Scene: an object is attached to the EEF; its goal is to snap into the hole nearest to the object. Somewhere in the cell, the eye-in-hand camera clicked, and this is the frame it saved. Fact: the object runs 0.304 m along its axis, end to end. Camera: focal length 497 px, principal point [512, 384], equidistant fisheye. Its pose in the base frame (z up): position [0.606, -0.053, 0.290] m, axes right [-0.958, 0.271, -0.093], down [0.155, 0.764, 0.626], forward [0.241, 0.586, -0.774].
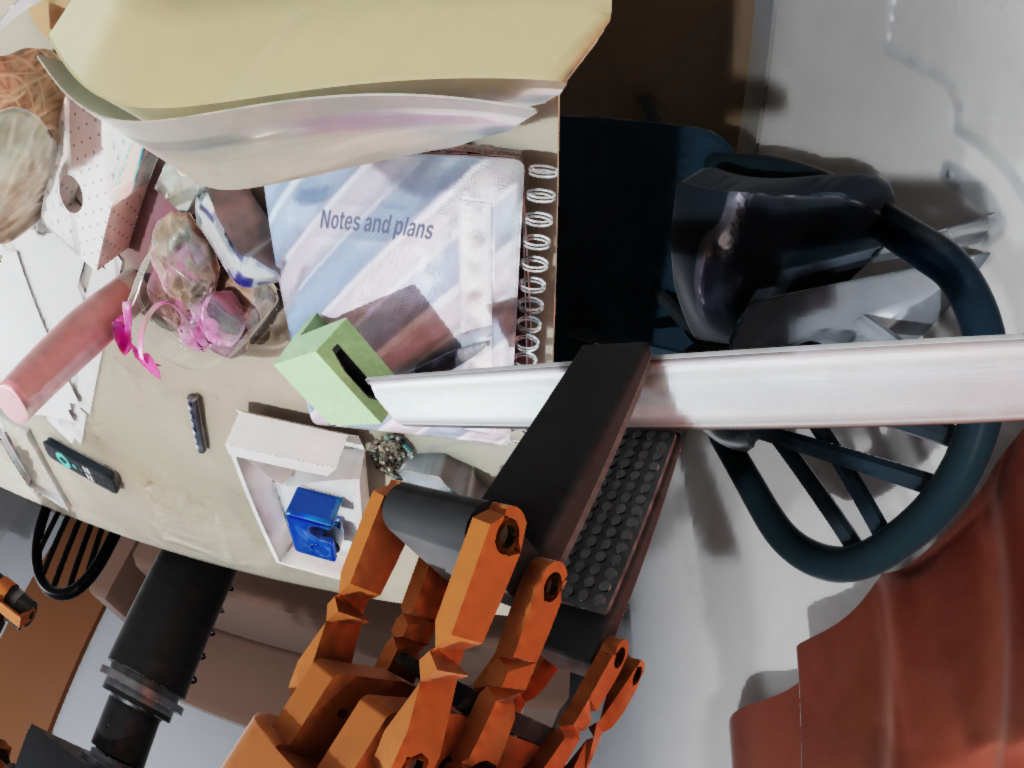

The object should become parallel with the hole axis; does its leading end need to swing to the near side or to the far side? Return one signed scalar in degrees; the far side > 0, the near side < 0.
5.4

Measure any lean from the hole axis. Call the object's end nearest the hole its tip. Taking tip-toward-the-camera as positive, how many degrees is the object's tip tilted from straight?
5.4 degrees

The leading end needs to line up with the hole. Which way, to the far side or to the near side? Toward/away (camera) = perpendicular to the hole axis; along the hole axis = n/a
far side

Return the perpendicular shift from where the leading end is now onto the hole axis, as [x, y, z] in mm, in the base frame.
[-3.4, -8.4, -12.7]

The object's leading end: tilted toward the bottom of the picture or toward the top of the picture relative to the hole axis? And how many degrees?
up, 2.6 deg

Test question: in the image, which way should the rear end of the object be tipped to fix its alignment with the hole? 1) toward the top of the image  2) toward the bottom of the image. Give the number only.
1

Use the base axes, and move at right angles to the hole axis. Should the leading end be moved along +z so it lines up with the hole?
no
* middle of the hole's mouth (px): [358, 377]
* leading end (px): [385, 404]
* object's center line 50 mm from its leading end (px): [467, 402]
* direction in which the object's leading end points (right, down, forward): [-0.80, 0.04, 0.59]
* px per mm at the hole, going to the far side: 1.7
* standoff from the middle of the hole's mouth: 30.5 mm
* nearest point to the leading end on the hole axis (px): [391, 371]
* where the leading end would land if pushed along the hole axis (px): [352, 406]
